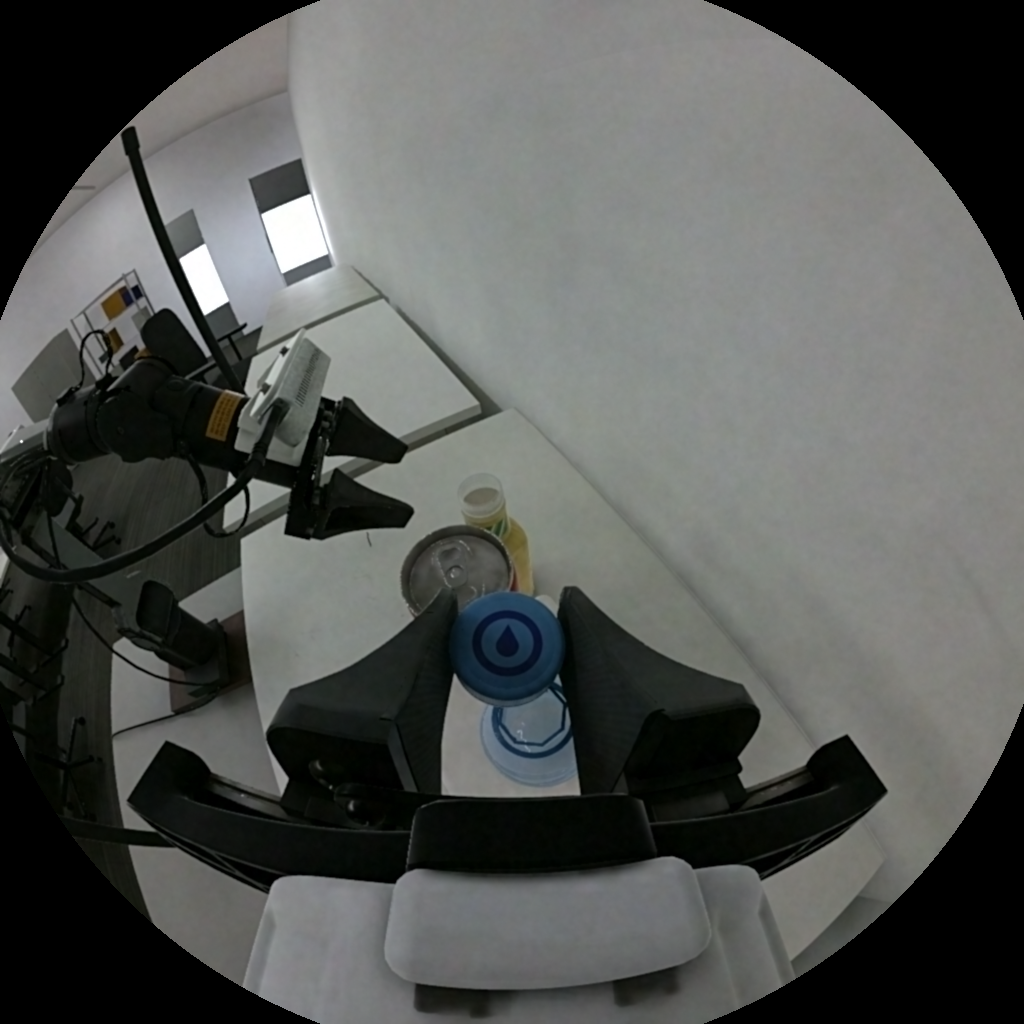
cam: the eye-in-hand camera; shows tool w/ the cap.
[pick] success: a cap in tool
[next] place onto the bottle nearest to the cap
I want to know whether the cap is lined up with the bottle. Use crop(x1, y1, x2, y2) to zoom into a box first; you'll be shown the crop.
crop(400, 580, 620, 800)
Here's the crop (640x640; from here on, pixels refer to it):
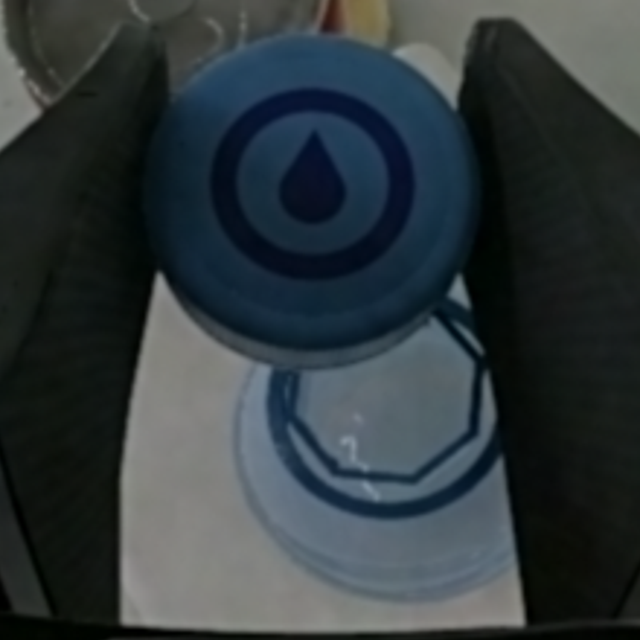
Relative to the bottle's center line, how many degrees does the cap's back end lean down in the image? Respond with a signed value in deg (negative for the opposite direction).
2
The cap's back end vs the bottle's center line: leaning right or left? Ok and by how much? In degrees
Right, 8°
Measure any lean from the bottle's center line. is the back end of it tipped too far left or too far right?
right
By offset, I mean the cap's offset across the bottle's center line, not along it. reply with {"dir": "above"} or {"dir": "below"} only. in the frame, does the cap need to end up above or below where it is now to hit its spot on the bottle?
{"dir": "below"}
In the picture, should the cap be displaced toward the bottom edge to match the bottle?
Yes
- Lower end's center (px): [309, 219]
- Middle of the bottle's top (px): [384, 389]
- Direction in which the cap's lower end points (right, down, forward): [-0.04, 0.59, 0.80]
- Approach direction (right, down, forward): [0.10, 0.61, 0.78]
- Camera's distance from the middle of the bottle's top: 13.9 cm
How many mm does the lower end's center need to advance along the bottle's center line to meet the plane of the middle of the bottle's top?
Hard to tell when looking along the axis: about 24 to 39 mm. A side view would settle it.
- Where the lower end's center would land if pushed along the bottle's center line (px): [338, 287]
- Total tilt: 8°
